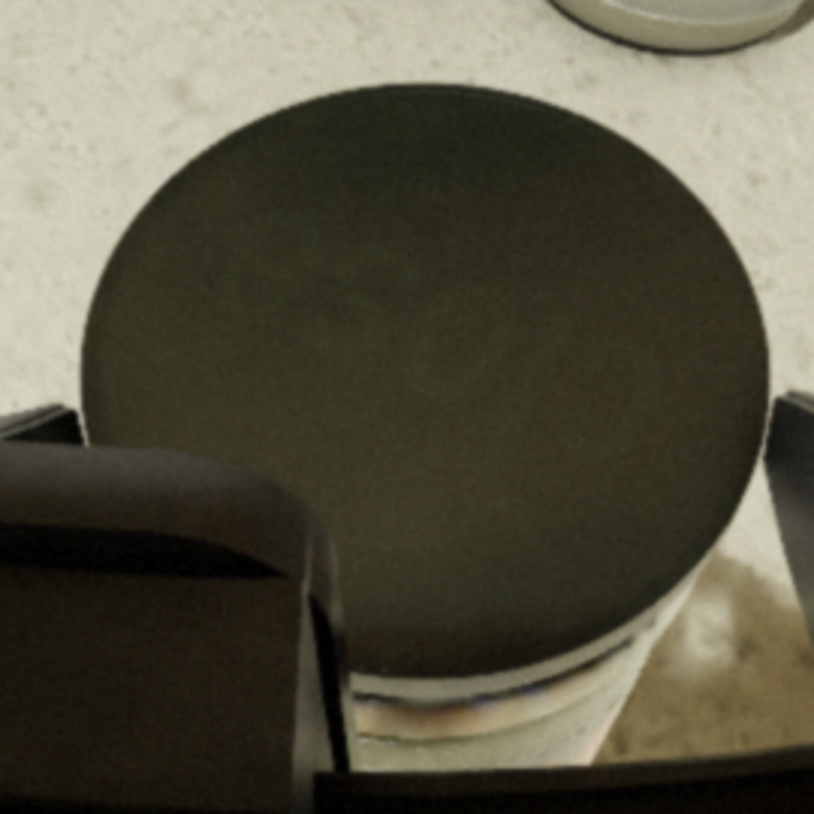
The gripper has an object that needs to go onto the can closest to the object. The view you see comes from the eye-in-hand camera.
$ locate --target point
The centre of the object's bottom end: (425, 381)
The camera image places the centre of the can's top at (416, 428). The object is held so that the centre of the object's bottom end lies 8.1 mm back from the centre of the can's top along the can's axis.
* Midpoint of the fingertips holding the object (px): (425, 442)
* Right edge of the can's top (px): (725, 467)
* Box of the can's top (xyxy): [100, 200, 718, 709]
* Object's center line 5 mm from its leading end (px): (425, 362)
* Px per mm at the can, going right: 8.5
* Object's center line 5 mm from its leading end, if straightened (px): (429, 357)
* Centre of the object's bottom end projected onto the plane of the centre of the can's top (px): (418, 418)

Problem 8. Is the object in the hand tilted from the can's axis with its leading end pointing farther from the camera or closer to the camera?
Farther

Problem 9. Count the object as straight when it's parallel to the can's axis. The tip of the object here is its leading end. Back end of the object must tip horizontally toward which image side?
Right

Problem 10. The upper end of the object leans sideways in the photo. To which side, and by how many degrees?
Left, 4°

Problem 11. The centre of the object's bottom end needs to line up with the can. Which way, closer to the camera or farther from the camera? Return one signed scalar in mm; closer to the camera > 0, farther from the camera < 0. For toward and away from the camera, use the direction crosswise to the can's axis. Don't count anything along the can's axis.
1.6

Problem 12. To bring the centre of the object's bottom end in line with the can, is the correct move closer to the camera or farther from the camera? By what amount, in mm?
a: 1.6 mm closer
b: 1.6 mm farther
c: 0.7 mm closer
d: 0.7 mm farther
a
